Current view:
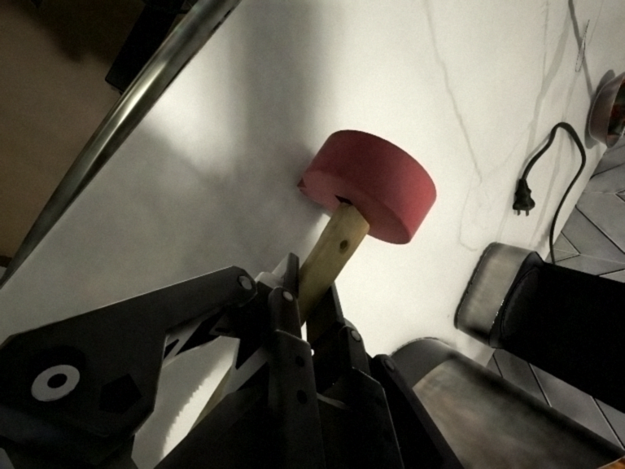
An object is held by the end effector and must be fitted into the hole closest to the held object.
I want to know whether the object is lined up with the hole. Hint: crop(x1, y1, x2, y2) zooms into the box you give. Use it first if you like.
crop(260, 180, 410, 330)
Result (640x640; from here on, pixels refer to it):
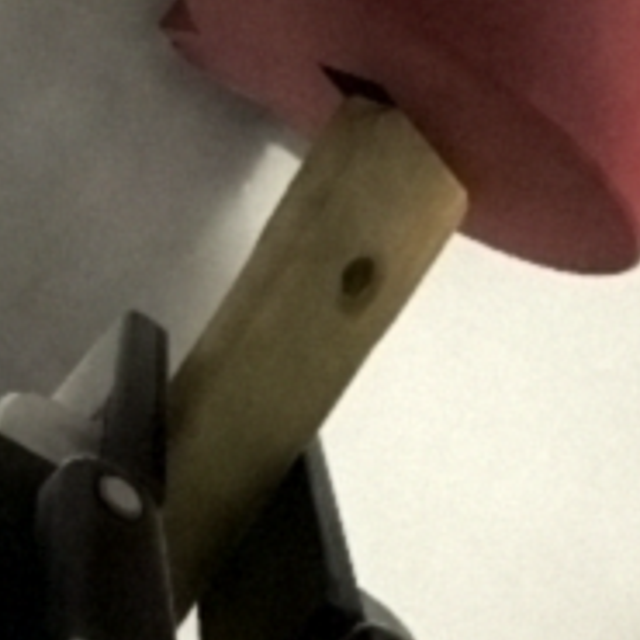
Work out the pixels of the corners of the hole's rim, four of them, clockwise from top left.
[315, 62], [380, 83], [467, 197], [406, 172]
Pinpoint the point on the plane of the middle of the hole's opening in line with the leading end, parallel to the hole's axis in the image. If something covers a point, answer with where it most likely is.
[417, 142]
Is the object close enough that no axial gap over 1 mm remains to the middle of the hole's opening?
Yes
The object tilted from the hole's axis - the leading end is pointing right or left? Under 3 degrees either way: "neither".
neither
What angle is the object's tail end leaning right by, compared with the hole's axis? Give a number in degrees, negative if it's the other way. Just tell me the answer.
1
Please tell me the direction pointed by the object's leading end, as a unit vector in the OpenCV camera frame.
[0.54, -0.83, 0.11]
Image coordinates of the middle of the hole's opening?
[395, 132]
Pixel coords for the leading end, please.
[415, 144]
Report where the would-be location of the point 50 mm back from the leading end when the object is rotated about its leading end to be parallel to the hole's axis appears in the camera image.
[203, 468]
